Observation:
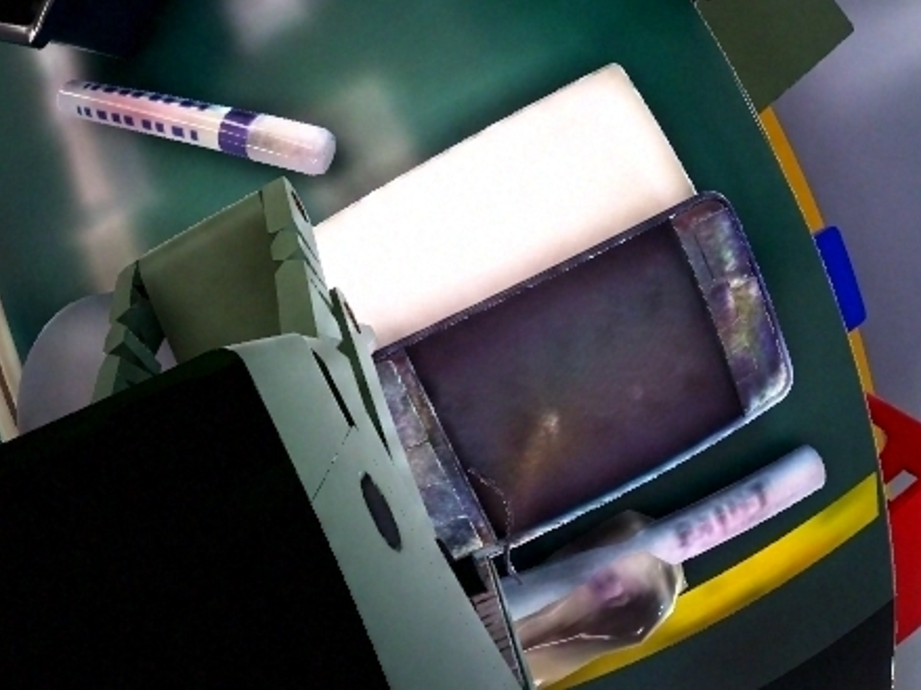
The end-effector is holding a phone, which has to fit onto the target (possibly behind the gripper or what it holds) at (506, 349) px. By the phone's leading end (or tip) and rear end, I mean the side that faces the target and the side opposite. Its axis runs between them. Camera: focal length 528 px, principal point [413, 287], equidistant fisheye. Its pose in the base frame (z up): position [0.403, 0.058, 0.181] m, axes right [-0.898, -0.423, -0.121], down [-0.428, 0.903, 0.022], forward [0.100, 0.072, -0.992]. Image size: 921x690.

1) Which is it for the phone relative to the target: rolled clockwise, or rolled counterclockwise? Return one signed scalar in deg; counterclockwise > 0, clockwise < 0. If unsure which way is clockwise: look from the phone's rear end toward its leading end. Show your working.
Across its leading end, its midline runs from [301, 507] to [757, 288]
Matched to the target, that would run from [308, 519] to [751, 274]
So it's rolled about 3° clockwise
=> -3
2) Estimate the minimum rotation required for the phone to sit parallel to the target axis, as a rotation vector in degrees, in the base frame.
[-2, 2, 0]
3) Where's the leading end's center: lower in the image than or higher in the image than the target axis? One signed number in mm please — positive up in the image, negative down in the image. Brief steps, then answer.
Leading end at [538, 407], target at [506, 349]
Gap along the axis ≈ 5.7 mm
Pushed straight on, it lands at [536, 402]
Its miss has a component of 53.8 px down in the image
Scale that way ≈ 3.09 px/mm
Offset = 53.8 / 3.09 = 17.4 mm
=> -17.4
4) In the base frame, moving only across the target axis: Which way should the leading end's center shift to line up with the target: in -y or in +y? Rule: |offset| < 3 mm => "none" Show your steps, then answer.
Move right ≈ -10.3 mm, along [-0.90, -0.43, 0.00]
Move down in the image ≈ -17.4 mm, along [-0.43, 0.90, 0.00]
y: -10.3 × -0.43 + -17.4 × 0.9 = -11.2 mm
=> -y
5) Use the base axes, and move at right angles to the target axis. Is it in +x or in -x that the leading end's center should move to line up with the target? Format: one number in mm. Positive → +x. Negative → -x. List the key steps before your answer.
Move right ≈ -10.3 mm, along [-0.90, -0.43, 0.00]
Move down in the image ≈ -17.4 mm, along [-0.43, 0.90, 0.00]
x: -10.3 × -0.9 + -17.4 × -0.43 = 16.8 mm
=> +16.8
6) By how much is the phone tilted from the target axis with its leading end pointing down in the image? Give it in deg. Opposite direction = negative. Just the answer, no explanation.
+1
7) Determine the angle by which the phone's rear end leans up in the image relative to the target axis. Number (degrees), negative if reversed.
+1
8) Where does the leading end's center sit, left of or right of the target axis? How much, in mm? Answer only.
10.3 mm right
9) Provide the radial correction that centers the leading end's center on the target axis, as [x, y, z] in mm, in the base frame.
[16.7, -11.4, 0.0]
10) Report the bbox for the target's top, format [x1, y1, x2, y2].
[206, 59, 785, 600]
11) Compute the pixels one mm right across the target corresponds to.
3.2
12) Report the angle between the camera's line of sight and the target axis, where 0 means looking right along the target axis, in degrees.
9
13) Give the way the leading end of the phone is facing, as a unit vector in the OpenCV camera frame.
[0.08, 0.00, 1.00]
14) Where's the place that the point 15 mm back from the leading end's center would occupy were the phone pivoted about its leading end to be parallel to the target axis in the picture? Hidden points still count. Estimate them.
[544, 419]
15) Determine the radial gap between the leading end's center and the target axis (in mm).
20.2
